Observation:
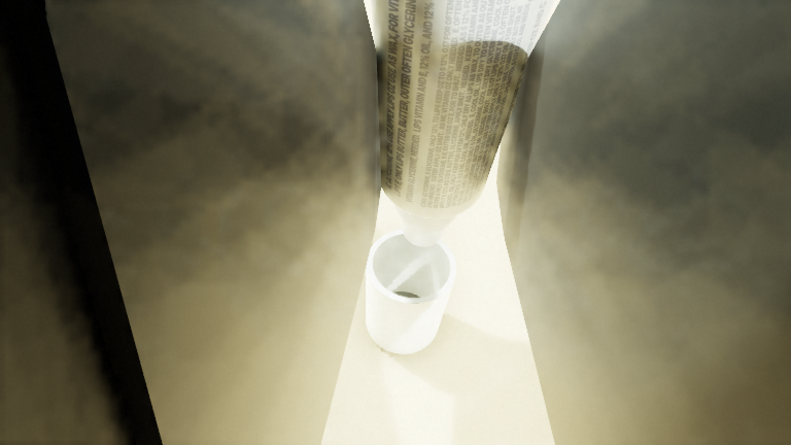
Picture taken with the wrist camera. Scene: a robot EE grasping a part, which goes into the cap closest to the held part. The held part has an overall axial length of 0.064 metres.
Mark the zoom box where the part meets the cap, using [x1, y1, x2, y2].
[290, 70, 570, 350]
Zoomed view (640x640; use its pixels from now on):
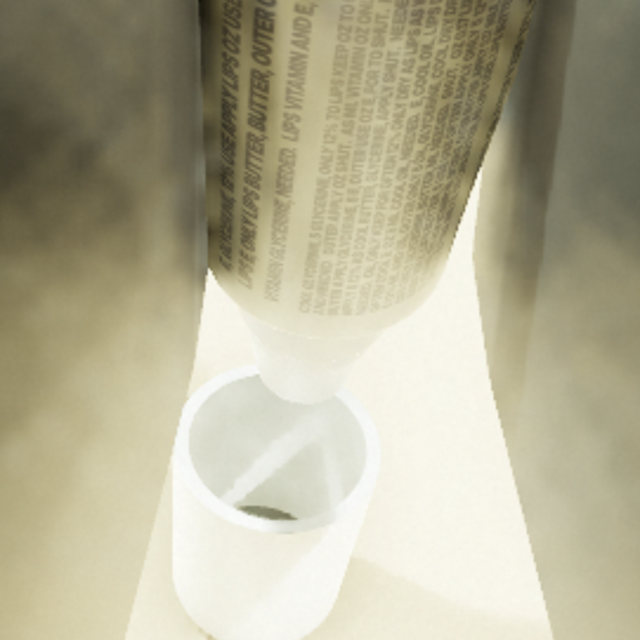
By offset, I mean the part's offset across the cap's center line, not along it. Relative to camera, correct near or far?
Near
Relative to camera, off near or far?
Far
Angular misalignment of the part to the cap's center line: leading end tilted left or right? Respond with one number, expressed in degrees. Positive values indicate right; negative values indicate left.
1
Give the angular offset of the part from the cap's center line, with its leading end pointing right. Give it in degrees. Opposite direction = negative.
1
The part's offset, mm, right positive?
0.7 mm
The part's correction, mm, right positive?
-0.7 mm
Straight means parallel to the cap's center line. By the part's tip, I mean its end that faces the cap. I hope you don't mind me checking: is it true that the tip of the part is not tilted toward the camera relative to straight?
Yes
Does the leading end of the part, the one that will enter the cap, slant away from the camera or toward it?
away
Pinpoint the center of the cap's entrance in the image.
(278, 444)
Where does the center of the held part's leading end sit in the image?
(303, 366)
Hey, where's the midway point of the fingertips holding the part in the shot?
(334, 161)
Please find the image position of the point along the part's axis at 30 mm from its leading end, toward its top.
(353, 84)
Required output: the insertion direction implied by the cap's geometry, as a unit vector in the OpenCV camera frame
[-0.09, 0.62, 0.78]
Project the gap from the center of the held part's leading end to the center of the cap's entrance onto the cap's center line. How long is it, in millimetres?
3.8 mm
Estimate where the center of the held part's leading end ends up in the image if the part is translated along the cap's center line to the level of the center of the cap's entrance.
(297, 397)
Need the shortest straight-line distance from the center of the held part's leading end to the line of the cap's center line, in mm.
4.6 mm
